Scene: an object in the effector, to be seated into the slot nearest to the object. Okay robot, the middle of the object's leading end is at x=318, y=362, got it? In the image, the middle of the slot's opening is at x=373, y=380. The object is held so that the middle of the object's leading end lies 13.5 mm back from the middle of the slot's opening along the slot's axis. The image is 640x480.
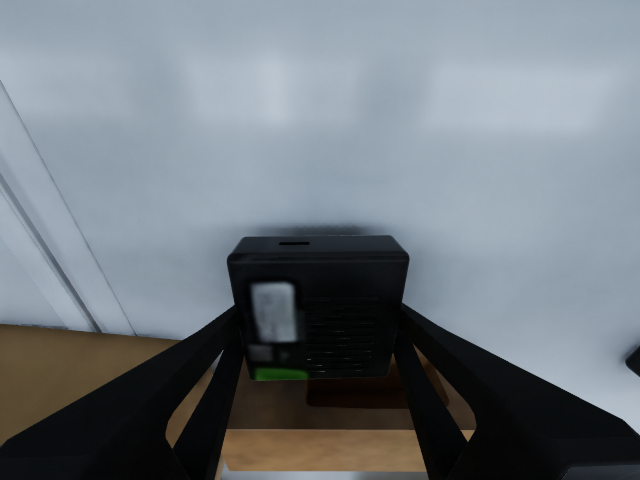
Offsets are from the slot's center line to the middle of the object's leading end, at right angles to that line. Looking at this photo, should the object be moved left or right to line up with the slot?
It should be moved right.
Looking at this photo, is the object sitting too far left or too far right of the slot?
It's sitting too far left.
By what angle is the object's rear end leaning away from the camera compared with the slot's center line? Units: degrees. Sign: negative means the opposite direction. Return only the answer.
4.3
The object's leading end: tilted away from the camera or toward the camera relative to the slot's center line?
Toward
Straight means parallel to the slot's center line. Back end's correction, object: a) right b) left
a
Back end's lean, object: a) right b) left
b
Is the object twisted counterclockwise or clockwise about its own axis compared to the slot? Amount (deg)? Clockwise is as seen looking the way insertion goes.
Counterclockwise, 1.2°
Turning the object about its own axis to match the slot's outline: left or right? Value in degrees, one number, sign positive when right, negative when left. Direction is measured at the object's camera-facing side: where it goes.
-1.2
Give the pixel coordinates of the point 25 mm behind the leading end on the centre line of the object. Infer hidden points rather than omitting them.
x=318, y=326
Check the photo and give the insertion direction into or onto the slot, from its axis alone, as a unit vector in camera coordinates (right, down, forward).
[-0.02, 0.88, 0.48]
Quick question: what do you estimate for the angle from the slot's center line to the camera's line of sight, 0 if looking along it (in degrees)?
31.9°
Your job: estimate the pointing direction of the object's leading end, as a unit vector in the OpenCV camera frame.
[0.00, 0.92, 0.40]
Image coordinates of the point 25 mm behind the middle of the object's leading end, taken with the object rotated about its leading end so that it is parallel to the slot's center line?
x=319, y=330
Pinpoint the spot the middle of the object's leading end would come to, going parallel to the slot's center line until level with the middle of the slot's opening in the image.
x=318, y=376
